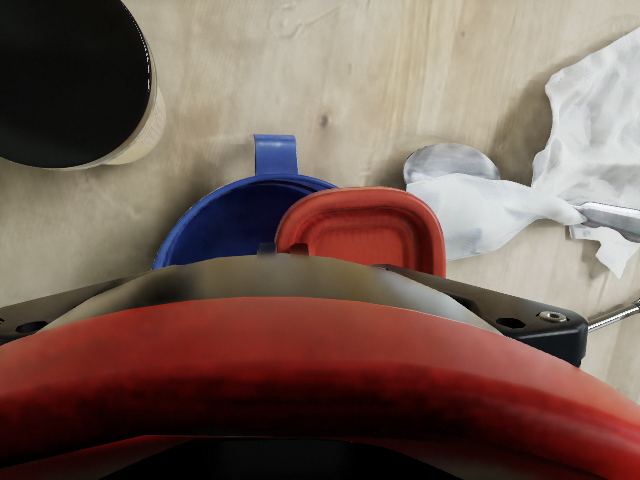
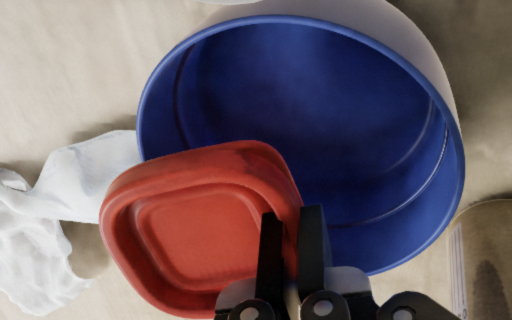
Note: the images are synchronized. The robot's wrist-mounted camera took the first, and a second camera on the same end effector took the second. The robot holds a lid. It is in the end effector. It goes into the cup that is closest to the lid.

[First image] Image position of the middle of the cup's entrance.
(282, 303)
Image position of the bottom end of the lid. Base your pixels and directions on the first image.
(354, 274)
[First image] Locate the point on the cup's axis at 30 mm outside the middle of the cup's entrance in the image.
(298, 326)
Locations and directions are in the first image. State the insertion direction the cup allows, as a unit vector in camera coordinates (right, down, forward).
[-0.27, -0.15, 0.95]
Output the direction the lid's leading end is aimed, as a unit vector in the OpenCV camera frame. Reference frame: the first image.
[-0.08, -0.17, 0.98]
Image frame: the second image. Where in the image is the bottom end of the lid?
(214, 228)
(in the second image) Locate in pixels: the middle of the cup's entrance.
(288, 173)
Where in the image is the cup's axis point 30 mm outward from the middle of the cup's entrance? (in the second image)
(266, 239)
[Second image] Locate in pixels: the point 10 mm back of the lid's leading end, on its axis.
(209, 249)
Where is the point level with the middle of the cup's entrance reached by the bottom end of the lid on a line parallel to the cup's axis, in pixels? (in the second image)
(224, 205)
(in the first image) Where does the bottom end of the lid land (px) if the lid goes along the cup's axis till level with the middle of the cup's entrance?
(345, 268)
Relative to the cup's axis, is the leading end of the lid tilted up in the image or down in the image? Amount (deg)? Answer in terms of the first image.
Up, 0.8 degrees
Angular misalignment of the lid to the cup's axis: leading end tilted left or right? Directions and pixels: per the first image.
Right
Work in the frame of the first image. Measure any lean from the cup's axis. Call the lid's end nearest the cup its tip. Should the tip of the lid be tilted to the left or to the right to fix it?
The tip should be tilted to the left.
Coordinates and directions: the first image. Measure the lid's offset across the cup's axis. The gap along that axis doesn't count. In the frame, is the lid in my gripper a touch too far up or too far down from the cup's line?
up
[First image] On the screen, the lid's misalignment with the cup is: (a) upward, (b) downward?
(a) upward
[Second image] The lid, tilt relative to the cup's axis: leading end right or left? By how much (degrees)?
Left, 9.0 degrees
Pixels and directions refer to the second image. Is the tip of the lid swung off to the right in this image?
No.
